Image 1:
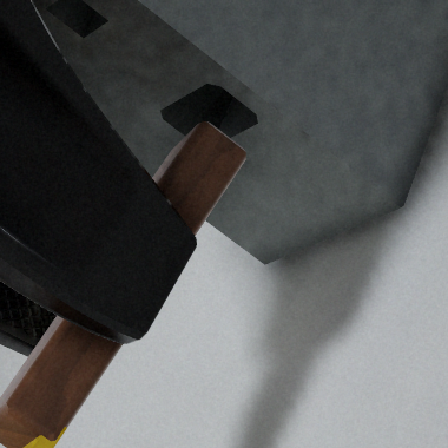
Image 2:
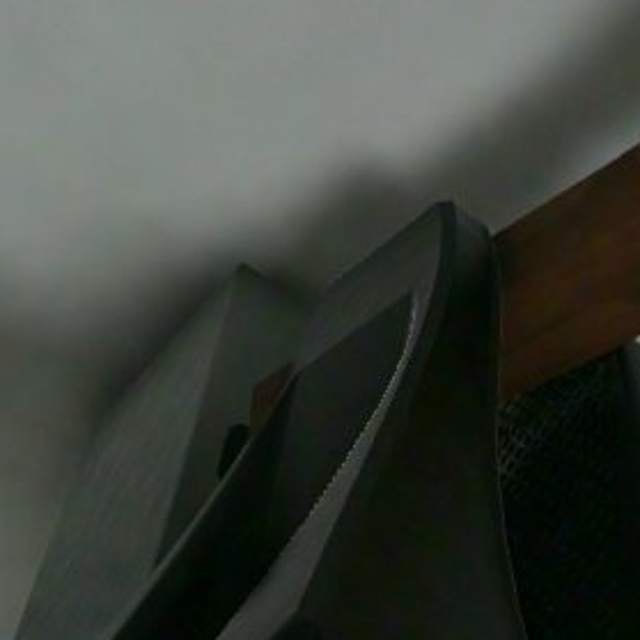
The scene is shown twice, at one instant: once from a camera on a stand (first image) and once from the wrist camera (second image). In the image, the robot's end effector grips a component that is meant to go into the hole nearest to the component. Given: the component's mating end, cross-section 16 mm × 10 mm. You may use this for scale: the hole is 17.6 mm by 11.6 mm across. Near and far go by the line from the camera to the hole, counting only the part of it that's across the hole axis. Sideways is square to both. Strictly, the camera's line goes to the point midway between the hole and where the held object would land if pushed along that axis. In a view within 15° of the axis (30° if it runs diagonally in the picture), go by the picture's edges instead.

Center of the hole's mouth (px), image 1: [208, 116]
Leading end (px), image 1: [212, 148]
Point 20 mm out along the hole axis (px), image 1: [167, 207]
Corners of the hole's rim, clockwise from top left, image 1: [155, 113], [212, 80], [263, 120], [204, 151]
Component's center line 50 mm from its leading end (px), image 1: [56, 377]
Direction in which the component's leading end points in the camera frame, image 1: [0.50, -0.75, 0.43]
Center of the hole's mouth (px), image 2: [279, 481]
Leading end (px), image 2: [293, 436]
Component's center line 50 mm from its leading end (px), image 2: [604, 264]
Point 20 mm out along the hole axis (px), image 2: [369, 403]
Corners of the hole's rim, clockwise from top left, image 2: [231, 417], [339, 479], [327, 546], [213, 483]
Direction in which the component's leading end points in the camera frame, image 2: [-0.59, 0.37, 0.71]
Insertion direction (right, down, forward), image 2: [-0.53, 0.52, 0.67]
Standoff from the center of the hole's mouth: 6.7 mm
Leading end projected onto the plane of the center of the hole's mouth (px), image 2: [265, 461]
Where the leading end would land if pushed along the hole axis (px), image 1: [225, 118]
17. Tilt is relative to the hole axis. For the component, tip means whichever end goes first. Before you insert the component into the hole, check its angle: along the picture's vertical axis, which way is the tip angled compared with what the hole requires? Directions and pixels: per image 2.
Up
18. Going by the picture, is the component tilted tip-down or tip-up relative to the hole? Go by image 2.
tip-up
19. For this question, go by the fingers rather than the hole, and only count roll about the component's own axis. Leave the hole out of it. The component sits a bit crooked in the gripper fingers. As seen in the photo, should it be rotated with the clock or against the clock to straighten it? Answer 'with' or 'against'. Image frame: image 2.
with
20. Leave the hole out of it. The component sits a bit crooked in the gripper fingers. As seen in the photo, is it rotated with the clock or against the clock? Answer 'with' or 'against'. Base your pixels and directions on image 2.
against
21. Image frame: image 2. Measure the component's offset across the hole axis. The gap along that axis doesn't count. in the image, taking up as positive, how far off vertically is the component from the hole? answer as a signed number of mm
+3.1 mm
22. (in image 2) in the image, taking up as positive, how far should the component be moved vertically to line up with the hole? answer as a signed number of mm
-3.1 mm
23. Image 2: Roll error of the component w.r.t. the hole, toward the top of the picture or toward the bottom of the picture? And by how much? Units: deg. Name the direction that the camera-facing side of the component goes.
Down, 12°
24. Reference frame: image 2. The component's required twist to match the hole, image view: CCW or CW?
CW
